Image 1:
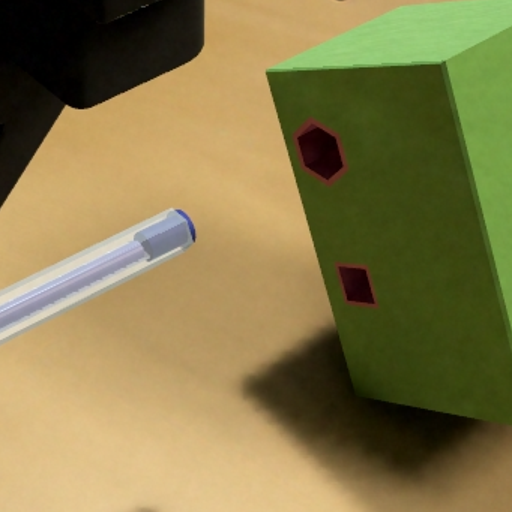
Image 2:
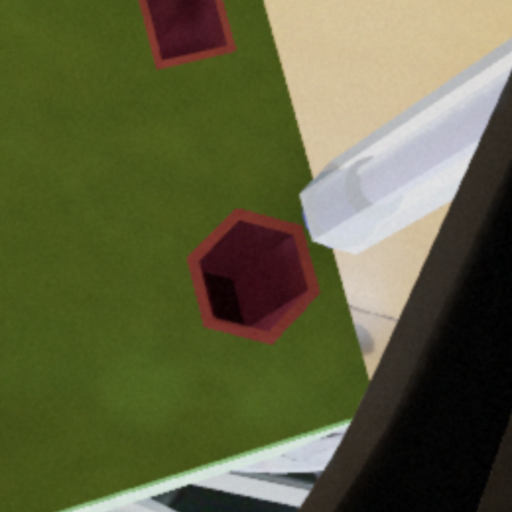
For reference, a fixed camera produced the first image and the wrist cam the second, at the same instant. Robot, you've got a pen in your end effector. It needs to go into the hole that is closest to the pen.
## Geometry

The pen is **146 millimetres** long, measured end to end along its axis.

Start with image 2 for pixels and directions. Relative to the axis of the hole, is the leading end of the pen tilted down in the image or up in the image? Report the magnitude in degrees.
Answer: Down, 1 deg
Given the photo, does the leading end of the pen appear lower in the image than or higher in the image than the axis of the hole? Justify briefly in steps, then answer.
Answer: Leading end at (337, 216), hole at (253, 275)
Gap along the axis ≈ 36.1 mm
Pushed straight in, it lands at (236, 288)
Its miss has a component of 14.6 px down in the image
Scale that way ≈ 10.11 px/mm
Offset = 14.6 / 10.11 = 1.4 mm
=> Lower
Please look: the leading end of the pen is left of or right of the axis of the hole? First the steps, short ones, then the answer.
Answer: Leading end at (337, 216), hole at (253, 275)
Gap along the axis ≈ 36.1 mm
Pushed straight in, it lands at (236, 288)
Its miss has a component of 17.2 px left
Scale that way ≈ 9.57 px/mm
Offset = 17.2 / 9.57 = 1.8 mm
=> Left
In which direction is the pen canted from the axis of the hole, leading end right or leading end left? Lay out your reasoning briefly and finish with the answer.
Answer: Leading end at (337, 216)
30 mm back along its center line: (478, 128)
If it were straight, that would be at (451, 135)
The difference has a component of 27.7 px right
At about 12.47 px/mm, that's 27.7 / 12.47 = 2.2 mm
Its tail end leans asin(2.2 / 30) = 4° that way, so its leading end points left
=> Left
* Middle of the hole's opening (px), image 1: (319, 151)
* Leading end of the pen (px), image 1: (184, 224)
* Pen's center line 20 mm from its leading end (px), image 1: (89, 271)
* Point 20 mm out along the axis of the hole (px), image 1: (244, 192)
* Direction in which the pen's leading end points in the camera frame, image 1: [0.77, -0.37, 0.52]
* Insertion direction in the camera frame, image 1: [0.72, -0.37, 0.59]
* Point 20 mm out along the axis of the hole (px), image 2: (307, 237)
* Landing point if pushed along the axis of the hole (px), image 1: (327, 148)
